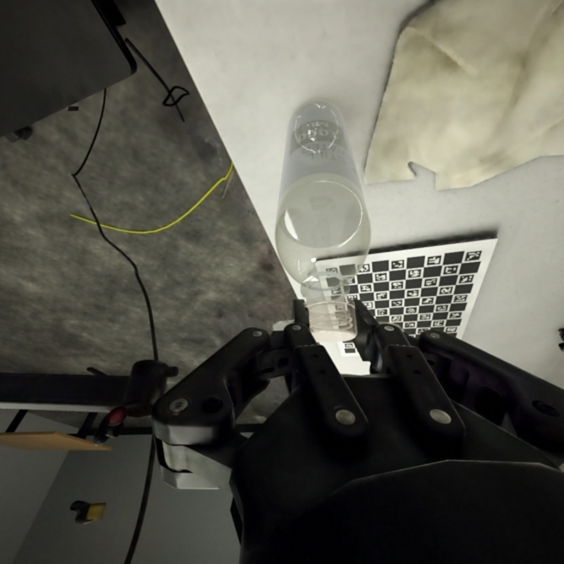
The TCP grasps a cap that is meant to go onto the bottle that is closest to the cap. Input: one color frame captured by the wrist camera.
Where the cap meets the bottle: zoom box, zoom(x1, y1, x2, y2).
zoom(280, 250, 380, 350)
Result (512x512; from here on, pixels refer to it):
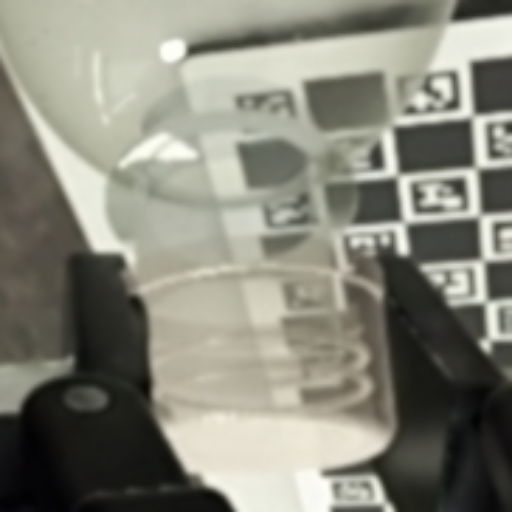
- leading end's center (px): (247, 283)
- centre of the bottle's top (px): (230, 214)
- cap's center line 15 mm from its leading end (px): (255, 409)
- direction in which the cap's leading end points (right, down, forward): [0.01, -0.91, 0.42]
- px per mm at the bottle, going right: 8.2
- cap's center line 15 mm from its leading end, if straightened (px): (254, 392)
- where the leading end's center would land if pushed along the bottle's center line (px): (242, 210)

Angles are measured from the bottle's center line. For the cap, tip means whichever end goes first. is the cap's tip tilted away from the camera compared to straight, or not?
no

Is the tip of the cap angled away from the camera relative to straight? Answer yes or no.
no
